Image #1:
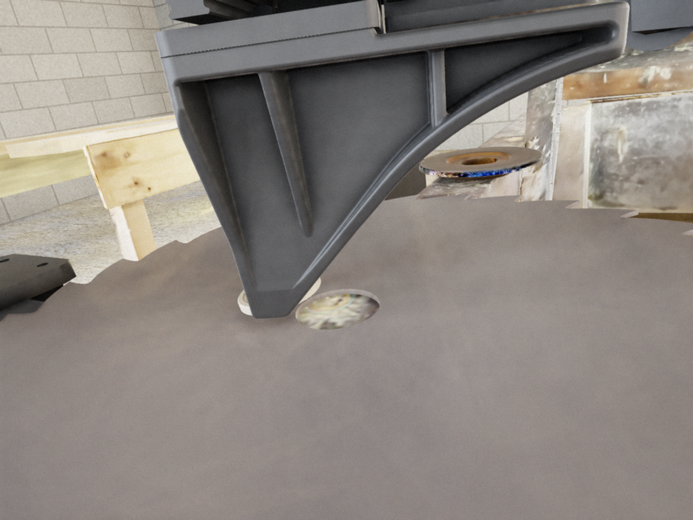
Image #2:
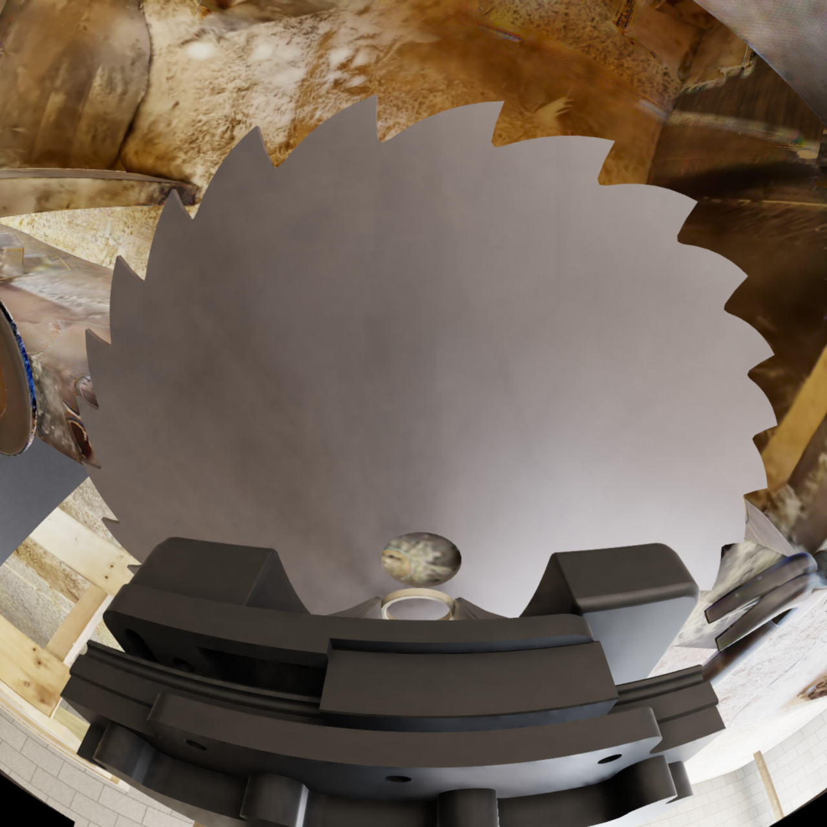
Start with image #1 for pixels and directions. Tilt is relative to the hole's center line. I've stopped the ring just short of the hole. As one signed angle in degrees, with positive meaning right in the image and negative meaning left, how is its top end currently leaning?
-8°

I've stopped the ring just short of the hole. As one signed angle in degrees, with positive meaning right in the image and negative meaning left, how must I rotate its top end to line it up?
8°

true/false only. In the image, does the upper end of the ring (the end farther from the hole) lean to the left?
true

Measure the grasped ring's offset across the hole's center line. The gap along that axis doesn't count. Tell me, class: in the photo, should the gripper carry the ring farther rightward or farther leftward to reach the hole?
It should carry it farther rightward.

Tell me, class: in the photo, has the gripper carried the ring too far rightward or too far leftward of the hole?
It has carried it too far leftward.

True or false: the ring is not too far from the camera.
False

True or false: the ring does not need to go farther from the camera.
True

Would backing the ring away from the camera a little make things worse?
Yes
